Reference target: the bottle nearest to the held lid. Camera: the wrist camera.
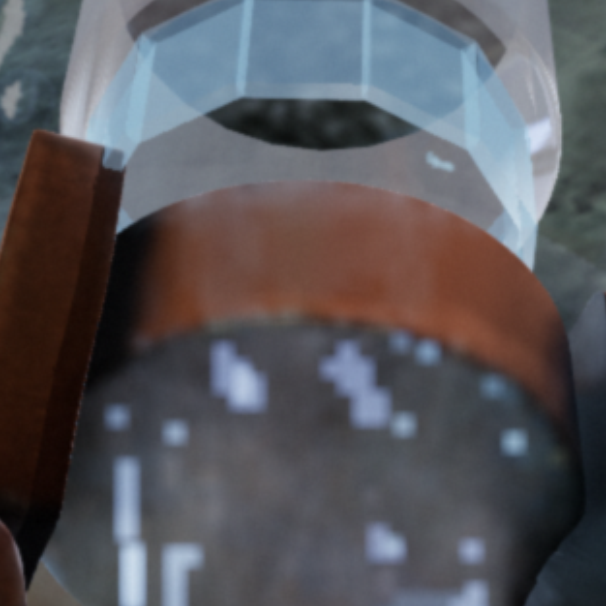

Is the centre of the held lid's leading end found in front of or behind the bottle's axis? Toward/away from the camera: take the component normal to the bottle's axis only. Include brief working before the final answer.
Leading end at [310, 377], bottle at [306, 267]
Gap along the axis ≈ 2.7 mm
Pushed straight on, it lands at [311, 354]
Its miss has a component of 86.1 px away from the viewer
Scale that way ≈ 8.79 px/mm
Offset = 86.1 / 8.79 = 9.8 mm
Answer: Behind
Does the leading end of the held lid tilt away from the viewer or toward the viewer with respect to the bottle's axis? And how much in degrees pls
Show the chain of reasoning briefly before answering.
If it were straight, the held lid would be seen about 47° from end-on
It's seen about 46° from end-on
Its back end leans 47 - 46 = 1° toward the viewer, so its leading end points away from the viewer
Answer: 1 deg away
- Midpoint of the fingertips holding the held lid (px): [319, 294]
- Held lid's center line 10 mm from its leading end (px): [307, 469]
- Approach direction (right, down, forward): [-0.01, -0.73, 0.69]
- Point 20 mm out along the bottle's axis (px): [296, 459]
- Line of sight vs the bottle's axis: 43 deg
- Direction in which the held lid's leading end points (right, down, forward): [-0.02, -0.72, 0.70]
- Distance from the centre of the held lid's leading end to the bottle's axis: 9.8 mm
